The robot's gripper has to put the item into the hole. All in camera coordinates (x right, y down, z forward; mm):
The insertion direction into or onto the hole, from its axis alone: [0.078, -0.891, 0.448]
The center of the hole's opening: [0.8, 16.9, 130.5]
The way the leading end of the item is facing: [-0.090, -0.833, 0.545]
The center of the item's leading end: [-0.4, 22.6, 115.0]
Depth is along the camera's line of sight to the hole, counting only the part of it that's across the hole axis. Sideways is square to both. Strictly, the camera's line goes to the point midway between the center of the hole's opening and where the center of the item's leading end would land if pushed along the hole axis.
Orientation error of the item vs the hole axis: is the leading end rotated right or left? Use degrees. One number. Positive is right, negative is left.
-9.4
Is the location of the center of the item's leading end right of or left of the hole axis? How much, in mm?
Left, 0.5 mm
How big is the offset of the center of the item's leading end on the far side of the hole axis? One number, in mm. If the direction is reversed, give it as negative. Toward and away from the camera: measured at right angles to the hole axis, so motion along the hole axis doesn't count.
-11.3
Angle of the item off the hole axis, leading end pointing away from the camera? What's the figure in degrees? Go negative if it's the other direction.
6.8
